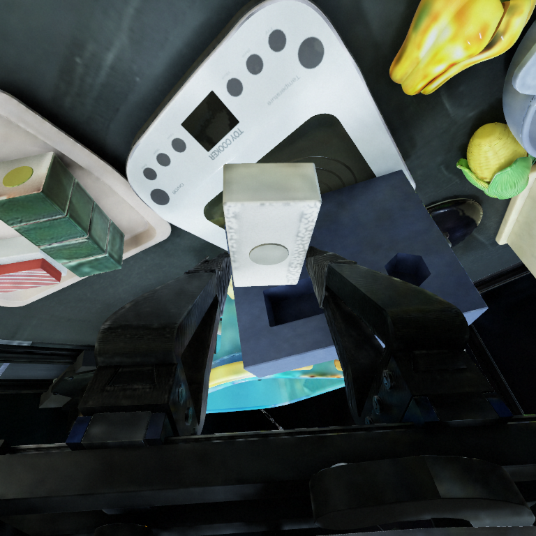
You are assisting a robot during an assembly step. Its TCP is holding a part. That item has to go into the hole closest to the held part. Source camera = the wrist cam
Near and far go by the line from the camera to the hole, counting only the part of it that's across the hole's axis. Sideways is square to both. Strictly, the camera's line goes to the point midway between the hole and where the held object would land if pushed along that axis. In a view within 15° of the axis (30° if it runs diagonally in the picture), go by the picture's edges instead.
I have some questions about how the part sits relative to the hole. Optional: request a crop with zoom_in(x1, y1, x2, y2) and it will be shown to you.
zoom_in(110, 80, 400, 370)
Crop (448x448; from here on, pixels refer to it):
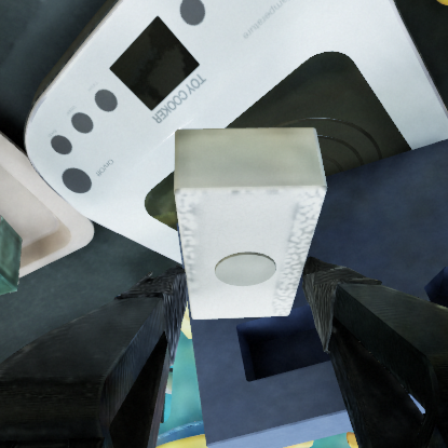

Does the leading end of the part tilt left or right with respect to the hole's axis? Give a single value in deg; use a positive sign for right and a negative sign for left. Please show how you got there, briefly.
Leading end at [239, 293]
50 mm back along its center line: [245, 210]
If it were straight, that would be at [196, 212]
The difference has a component of 44.7 px right
At about 3.48 px/mm, that's 44.7 / 3.48 = 12.8 mm
Its tail end leans asin(12.8 / 50) = 15° that way, so its leading end points left
Answer: -15

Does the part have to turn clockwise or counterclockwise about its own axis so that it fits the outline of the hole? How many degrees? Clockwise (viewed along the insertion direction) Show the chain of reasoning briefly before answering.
Across its leading end, its midline runs from [191, 295] to [286, 291]
Matched to the hole, that would run from [191, 300] to [285, 286]
So it's rolled about 7° clockwise
Answer: counterclockwise, 7°

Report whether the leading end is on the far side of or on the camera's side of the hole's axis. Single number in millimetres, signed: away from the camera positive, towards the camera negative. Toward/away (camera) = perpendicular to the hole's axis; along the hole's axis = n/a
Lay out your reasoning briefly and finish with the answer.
Leading end at [239, 293], hole at [289, 339]
Gap along the axis ≈ 24.6 mm
Pushed straight in, it lands at [253, 320]
Its miss has a component of 32.5 px away from the camera
Scale that way ≈ 2.15 px/mm
Offset = 32.5 / 2.15 = 15.1 mm
Answer: +15.1

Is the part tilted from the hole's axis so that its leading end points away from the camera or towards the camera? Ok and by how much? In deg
away, 6°

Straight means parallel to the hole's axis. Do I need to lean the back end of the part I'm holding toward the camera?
No.

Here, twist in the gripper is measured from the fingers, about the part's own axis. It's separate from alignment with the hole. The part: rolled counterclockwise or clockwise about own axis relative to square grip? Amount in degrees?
counterclockwise, 1°
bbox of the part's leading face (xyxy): [191, 268, 289, 320]
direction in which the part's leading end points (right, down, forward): [-0.04, 0.48, 0.88]
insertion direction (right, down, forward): [0.24, 0.47, 0.85]
